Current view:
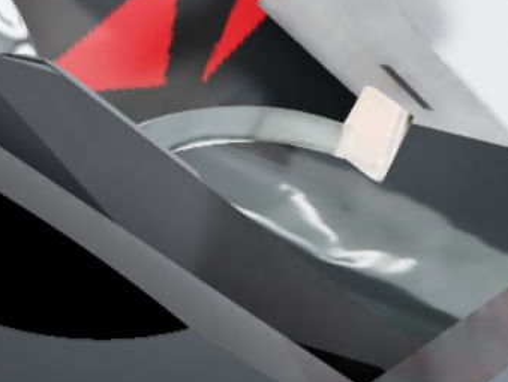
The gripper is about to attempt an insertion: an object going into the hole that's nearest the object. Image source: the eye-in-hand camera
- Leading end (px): (395, 101)
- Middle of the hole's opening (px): (407, 88)
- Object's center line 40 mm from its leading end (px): (299, 226)
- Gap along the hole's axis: 3.7 mm
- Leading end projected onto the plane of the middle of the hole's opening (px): (404, 89)
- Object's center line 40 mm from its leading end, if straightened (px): (300, 227)

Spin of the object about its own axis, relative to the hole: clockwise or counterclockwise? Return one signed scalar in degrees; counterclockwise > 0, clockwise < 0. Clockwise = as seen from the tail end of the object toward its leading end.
0.2

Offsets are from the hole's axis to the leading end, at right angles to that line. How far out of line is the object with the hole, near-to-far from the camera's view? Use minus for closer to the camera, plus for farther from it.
+2.3 mm

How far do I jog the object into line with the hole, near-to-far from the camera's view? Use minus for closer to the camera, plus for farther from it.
-2.3 mm
